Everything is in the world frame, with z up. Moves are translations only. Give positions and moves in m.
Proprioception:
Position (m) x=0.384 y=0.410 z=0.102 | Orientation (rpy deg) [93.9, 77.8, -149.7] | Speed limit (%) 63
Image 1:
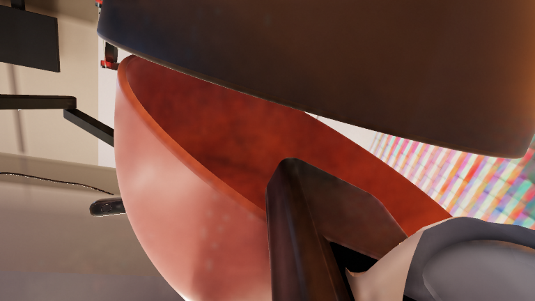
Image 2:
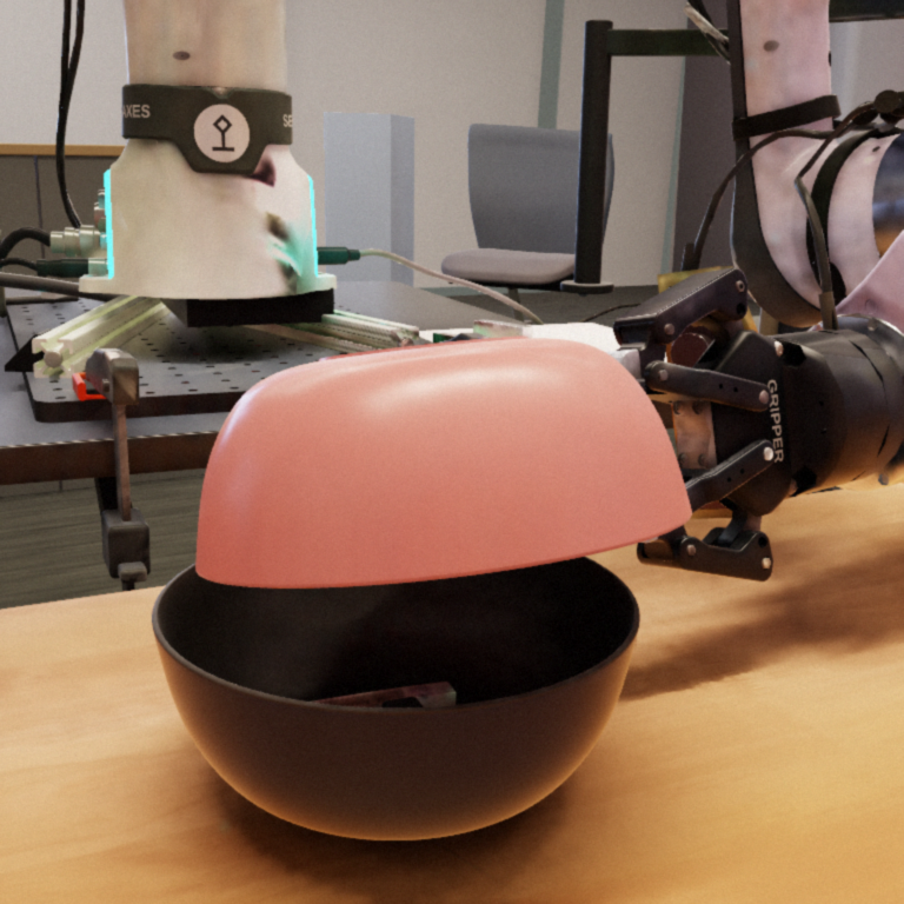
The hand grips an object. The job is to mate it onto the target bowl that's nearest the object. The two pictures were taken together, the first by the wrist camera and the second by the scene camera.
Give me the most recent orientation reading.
[93.9, 77.8, -149.7]
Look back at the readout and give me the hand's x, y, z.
x=0.384 y=0.410 z=0.102
